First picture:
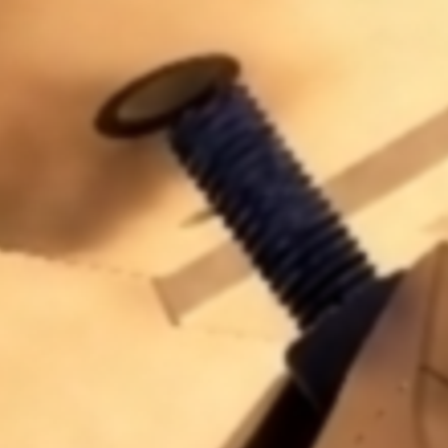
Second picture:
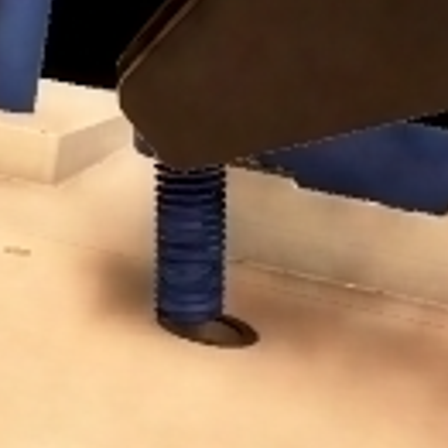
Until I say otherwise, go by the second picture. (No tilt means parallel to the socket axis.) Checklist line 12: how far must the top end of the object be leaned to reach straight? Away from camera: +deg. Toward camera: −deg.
7°
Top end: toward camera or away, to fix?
away
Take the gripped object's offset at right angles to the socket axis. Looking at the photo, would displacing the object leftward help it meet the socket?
No
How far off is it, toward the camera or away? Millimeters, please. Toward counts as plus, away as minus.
+1.3 mm
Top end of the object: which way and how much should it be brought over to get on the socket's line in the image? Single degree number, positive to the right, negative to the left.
9°
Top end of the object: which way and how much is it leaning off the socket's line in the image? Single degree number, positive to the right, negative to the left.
-9°
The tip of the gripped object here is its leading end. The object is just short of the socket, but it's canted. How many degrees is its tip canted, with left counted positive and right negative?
-9°
